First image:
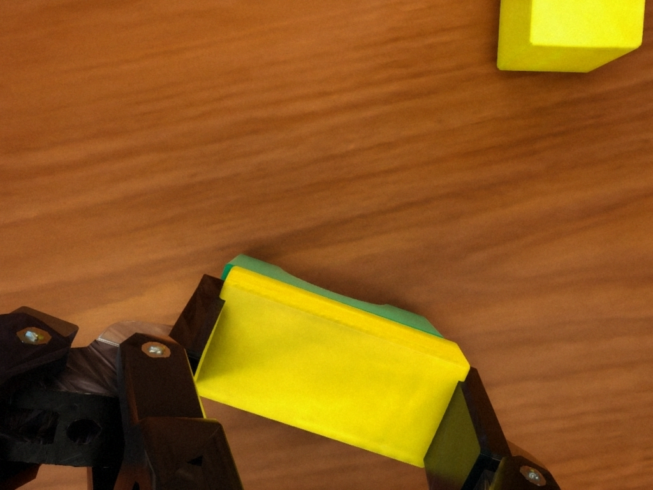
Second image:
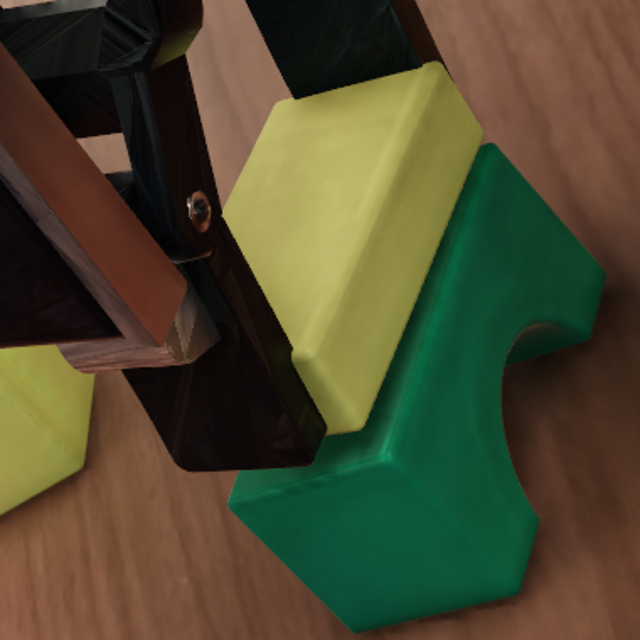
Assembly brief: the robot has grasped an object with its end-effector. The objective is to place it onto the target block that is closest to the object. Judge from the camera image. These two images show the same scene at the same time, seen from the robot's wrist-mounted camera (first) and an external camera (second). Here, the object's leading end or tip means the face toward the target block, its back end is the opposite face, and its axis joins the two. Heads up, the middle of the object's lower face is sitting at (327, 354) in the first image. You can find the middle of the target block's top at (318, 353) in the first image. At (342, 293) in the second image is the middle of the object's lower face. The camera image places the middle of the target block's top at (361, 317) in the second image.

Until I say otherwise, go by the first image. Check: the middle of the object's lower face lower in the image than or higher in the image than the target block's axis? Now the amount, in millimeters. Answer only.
Higher, 0.6 mm
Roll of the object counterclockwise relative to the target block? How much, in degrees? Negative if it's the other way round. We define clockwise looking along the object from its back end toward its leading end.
-1.0
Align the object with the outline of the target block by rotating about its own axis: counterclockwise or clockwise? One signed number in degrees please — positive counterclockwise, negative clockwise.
1.0
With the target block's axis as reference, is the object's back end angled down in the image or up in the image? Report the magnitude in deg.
Down, 8.2 degrees
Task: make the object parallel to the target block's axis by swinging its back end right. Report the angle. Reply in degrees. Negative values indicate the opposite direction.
-0.5
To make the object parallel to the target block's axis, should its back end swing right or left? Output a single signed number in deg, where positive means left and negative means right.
0.5
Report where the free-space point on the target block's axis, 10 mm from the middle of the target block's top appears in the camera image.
(318, 363)
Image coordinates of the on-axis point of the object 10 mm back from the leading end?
(329, 371)
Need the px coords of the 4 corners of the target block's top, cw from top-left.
(225, 261), (448, 338), (409, 443), (188, 368)
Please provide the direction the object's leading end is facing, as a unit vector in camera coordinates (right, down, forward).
[-0.03, -0.22, 0.98]
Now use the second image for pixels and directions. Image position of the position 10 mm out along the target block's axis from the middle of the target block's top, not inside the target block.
(317, 270)
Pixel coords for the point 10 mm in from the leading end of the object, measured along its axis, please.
(307, 241)
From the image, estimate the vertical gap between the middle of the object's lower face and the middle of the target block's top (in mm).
3.5 mm
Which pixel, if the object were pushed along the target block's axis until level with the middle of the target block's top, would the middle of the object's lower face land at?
(357, 309)
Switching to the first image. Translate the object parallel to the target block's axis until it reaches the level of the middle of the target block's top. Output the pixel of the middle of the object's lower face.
(327, 351)
